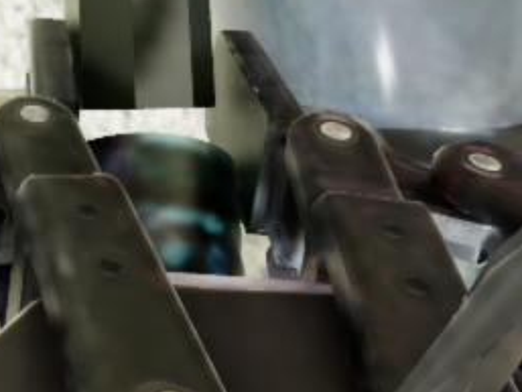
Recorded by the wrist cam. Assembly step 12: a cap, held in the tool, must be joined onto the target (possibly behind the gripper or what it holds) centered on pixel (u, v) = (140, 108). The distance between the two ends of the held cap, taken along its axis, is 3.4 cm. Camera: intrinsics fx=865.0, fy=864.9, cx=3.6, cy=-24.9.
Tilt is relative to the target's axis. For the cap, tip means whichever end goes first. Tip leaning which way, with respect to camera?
Away from the camera.

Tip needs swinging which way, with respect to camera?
Toward the camera.
